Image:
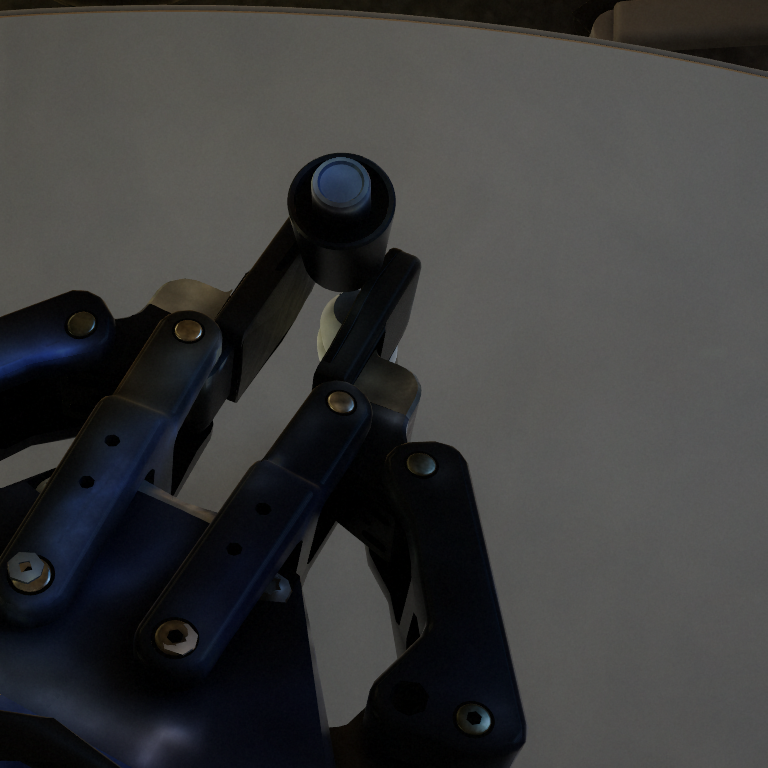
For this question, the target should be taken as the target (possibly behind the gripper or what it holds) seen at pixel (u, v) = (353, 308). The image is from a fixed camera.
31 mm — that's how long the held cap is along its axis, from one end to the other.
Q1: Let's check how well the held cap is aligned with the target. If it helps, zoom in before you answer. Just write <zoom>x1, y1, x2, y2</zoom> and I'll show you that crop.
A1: <zoom>250, 160, 450, 360</zoom>
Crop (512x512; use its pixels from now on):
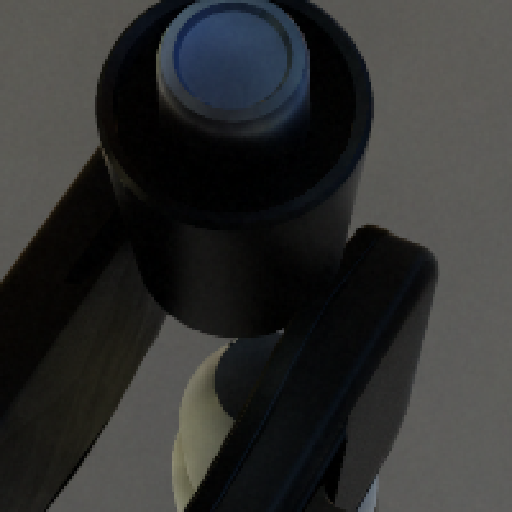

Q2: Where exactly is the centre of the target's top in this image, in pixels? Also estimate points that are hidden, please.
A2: (265, 380)

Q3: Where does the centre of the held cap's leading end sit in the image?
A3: (239, 247)

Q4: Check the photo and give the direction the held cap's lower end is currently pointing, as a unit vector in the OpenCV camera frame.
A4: [-0.01, 0.34, 0.94]

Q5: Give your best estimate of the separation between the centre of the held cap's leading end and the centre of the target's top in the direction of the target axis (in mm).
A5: 15.1

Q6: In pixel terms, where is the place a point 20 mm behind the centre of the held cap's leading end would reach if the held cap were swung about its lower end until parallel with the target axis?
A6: (228, 147)

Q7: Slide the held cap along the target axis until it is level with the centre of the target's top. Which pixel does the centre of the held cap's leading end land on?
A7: (245, 313)

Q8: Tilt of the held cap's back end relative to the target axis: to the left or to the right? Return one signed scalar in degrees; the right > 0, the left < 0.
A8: 2

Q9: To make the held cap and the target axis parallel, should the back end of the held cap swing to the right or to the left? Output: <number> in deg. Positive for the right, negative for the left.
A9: -2

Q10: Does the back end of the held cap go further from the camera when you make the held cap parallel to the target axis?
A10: No

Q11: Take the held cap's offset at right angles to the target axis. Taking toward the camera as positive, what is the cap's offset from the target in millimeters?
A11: -5.6 mm

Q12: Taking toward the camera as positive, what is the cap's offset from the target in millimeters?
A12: -5.6 mm
